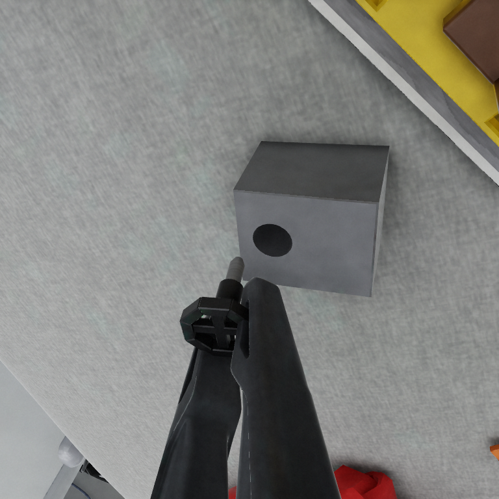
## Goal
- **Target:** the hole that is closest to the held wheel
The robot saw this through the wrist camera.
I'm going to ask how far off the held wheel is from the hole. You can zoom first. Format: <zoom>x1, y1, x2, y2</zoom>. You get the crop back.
<zoom>150, 170, 330, 350</zoom>
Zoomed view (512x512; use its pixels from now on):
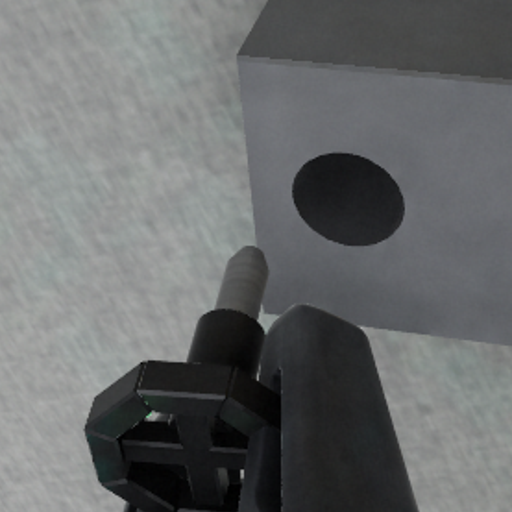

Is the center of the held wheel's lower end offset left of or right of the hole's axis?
left

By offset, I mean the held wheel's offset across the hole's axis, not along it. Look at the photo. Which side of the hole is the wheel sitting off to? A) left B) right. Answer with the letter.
A

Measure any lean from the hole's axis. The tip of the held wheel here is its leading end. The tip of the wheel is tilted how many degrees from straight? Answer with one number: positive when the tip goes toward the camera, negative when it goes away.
+3°

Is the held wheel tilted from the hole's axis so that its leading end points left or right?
left

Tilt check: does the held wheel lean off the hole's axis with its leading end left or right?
left
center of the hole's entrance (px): (347, 200)
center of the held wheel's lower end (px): (252, 253)
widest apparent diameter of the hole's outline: 116 px
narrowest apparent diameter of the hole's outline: 89 px
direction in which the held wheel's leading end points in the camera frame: [0.17, -0.68, 0.71]
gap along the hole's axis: 15.3 mm
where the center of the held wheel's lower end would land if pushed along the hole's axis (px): (292, 168)
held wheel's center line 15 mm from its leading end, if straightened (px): (206, 348)
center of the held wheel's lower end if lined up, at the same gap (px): (311, 287)
